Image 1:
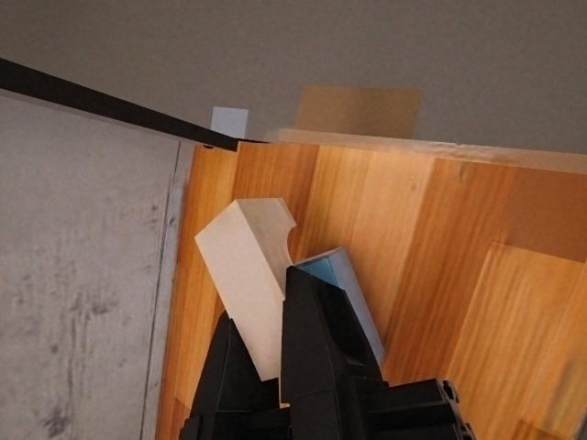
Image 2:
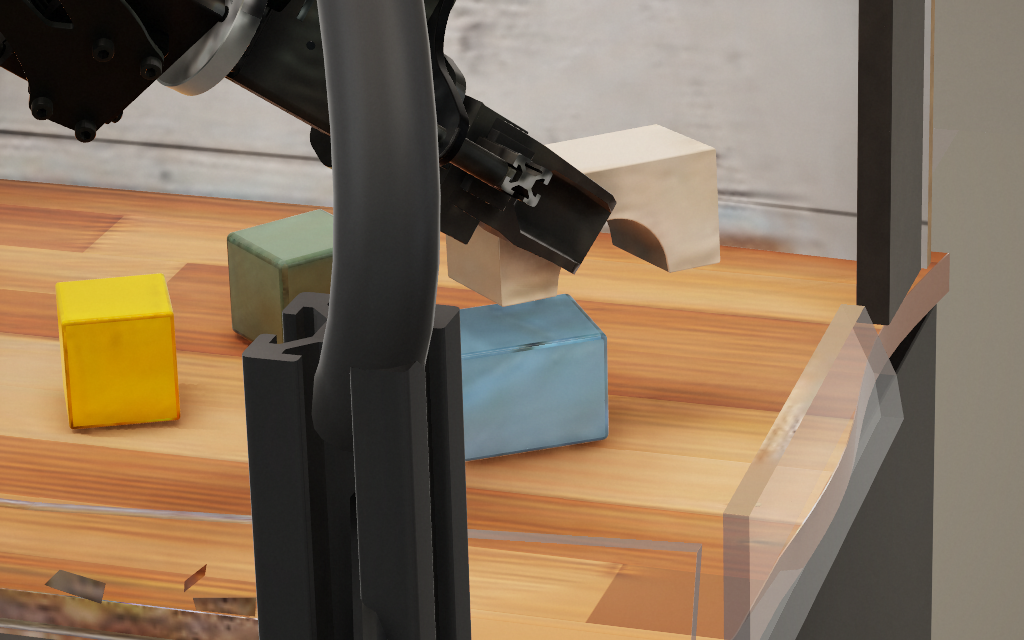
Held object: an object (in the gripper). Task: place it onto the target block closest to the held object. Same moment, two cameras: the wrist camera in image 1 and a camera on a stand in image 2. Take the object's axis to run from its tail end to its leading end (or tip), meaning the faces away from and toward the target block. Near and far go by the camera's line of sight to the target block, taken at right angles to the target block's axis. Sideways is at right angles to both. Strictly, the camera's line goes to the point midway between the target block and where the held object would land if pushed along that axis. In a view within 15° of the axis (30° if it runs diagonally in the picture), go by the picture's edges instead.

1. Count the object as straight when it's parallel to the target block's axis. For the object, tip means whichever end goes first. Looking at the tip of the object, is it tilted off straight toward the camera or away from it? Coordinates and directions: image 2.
Toward

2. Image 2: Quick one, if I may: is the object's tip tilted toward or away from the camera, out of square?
Toward

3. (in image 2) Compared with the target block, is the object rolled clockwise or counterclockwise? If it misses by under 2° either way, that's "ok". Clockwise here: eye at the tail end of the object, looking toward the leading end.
Counterclockwise

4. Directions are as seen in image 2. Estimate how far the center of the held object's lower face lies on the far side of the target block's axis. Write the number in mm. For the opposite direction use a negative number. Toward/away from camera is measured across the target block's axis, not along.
9

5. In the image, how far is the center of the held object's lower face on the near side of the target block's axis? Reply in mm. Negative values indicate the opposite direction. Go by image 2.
-9
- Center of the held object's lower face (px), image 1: [290, 270]
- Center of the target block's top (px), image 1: [323, 323]
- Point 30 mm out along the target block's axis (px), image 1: [294, 357]
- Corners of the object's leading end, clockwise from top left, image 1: [243, 228], [282, 197], [351, 324], [299, 342]
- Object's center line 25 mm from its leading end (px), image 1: [254, 287]
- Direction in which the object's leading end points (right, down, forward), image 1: [0.54, -0.09, 0.84]
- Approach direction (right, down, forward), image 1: [0.46, -0.06, 0.88]
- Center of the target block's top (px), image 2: [471, 329]
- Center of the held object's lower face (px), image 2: [584, 270]
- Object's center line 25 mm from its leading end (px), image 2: [579, 173]
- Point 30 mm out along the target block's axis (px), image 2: [467, 215]
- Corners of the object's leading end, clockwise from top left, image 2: [447, 278], [662, 236], [721, 263], [501, 307]
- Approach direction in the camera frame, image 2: [0.03, 0.92, 0.38]
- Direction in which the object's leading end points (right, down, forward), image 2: [0.05, 0.95, 0.30]
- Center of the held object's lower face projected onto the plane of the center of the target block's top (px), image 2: [585, 312]
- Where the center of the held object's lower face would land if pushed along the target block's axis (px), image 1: [301, 265]

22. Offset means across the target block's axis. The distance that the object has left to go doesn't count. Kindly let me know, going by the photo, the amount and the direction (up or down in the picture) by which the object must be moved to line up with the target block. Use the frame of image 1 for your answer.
Down, 28 mm

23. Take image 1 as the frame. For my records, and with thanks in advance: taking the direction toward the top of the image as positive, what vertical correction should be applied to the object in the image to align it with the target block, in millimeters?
-28 mm
